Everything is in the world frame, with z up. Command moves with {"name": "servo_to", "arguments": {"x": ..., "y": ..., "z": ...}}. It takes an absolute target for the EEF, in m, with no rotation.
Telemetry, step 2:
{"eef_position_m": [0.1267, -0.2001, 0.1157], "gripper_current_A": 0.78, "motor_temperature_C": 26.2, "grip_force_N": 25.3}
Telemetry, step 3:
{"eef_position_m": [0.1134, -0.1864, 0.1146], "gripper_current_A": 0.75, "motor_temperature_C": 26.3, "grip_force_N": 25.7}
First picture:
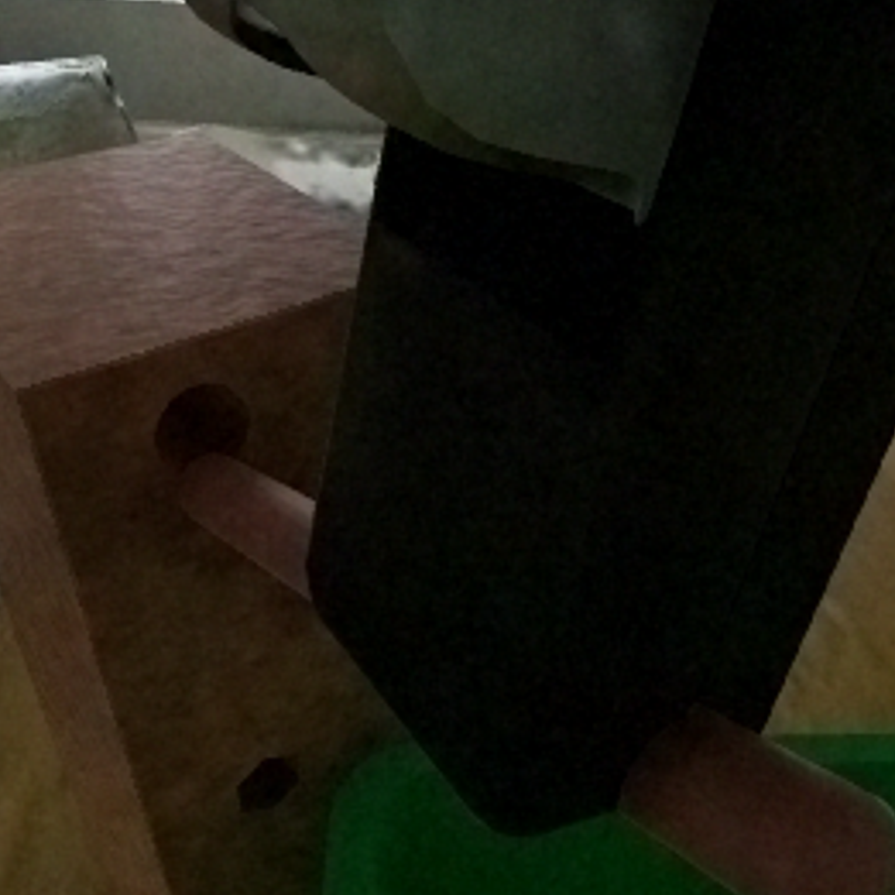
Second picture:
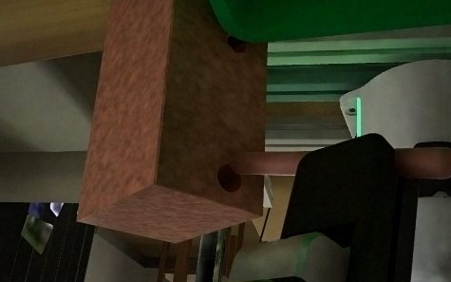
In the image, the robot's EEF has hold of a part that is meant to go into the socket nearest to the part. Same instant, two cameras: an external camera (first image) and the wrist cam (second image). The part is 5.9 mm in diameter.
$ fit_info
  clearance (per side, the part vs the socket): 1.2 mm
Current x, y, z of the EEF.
[0.1134, -0.1864, 0.1146]
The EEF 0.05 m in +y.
{"name": "servo_to", "arguments": {"x": 0.1134, "y": -0.1364, "z": 0.1146}}
